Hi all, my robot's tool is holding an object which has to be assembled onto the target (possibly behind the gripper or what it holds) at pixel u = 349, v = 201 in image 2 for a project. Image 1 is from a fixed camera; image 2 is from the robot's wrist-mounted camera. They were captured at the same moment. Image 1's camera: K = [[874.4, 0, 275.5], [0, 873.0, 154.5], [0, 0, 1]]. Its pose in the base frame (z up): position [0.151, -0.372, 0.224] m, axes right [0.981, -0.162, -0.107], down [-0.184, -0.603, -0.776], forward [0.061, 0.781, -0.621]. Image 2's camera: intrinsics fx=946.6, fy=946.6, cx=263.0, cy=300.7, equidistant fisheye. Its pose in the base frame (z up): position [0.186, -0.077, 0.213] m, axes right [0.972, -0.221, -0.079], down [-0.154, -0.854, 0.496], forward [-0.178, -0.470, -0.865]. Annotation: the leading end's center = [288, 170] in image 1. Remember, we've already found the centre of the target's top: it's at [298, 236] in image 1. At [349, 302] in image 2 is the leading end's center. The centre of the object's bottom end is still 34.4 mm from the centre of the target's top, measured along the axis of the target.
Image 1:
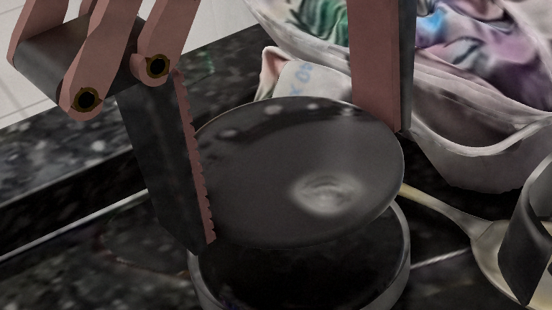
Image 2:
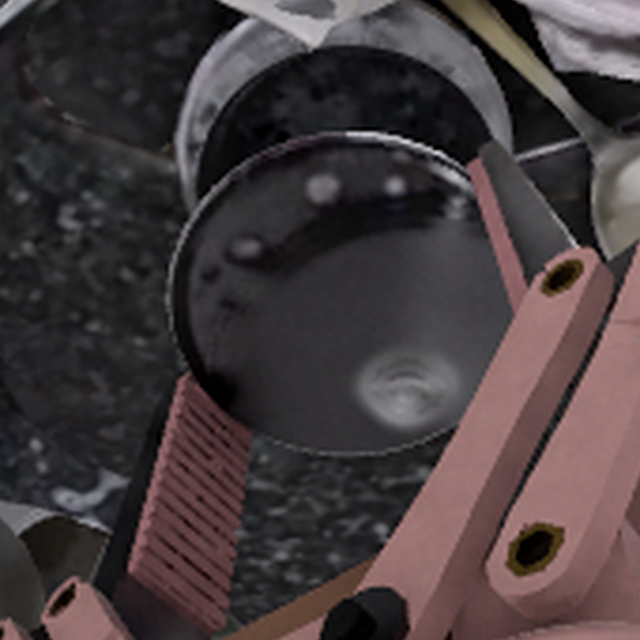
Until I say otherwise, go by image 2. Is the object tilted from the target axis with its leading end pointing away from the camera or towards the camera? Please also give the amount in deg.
away, 1°

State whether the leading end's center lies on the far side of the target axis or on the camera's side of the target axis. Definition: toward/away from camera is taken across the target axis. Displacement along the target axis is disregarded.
far side

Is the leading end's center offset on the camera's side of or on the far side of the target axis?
far side

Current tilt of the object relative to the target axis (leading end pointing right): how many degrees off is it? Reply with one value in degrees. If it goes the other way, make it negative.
-1

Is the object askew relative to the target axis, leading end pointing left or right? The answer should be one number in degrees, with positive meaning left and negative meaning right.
1
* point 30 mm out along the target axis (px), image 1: [290, 168]
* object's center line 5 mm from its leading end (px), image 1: [287, 157]
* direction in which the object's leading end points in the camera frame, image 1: [0.09, 0.78, 0.61]
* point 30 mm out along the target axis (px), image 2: [349, 263]
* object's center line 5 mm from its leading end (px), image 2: [350, 315]
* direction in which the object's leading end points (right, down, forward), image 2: [0.06, -0.49, 0.87]
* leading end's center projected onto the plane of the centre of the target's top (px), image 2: [349, 226]
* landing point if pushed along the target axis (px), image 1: [298, 250]
